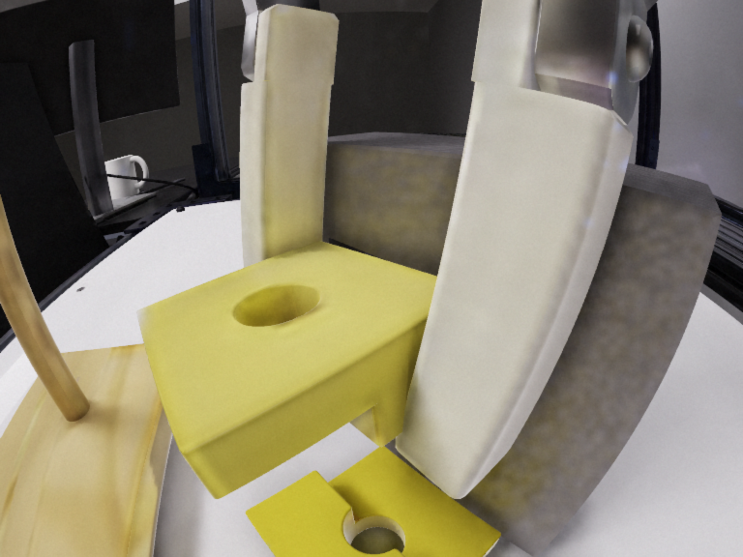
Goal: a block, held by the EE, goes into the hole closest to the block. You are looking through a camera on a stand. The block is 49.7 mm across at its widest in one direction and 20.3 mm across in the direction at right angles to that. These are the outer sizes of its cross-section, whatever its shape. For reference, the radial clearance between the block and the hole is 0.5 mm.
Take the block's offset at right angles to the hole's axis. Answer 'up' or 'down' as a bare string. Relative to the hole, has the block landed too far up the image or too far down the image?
up
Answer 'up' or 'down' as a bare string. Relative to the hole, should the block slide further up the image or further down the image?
down
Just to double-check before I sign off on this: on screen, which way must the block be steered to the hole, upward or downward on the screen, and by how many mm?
Downward, 1.4 mm
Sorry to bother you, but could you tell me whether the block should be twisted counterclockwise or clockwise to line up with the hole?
Clockwise
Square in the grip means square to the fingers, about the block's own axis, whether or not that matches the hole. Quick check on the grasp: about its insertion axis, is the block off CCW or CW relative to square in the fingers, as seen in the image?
CCW
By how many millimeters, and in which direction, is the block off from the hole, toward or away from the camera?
4.0 mm toward the camera
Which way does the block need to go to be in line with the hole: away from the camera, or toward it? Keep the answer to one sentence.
It needs to go away from the camera.
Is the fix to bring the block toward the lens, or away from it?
Away from the lens, 4.0 mm.
